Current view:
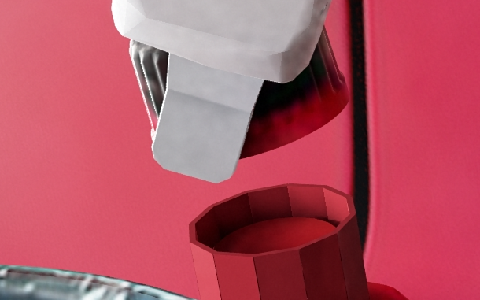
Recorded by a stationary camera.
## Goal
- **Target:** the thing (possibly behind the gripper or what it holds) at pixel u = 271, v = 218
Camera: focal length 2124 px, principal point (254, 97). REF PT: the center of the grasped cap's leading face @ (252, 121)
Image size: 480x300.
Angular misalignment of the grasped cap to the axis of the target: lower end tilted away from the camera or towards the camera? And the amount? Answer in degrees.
towards, 2 deg

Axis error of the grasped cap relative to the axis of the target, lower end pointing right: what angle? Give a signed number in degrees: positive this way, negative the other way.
7

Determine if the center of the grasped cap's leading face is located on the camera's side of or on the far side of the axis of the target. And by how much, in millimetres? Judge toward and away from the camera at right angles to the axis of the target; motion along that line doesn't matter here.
far side, 2 mm

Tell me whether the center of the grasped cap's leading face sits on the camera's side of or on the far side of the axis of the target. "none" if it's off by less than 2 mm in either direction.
none
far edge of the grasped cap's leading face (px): (247, 91)
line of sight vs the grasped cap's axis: 72 deg
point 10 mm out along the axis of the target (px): (264, 178)
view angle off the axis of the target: 67 deg

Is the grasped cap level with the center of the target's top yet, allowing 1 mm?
no
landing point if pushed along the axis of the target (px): (269, 216)
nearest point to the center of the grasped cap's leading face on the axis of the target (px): (254, 123)
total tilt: 7 deg
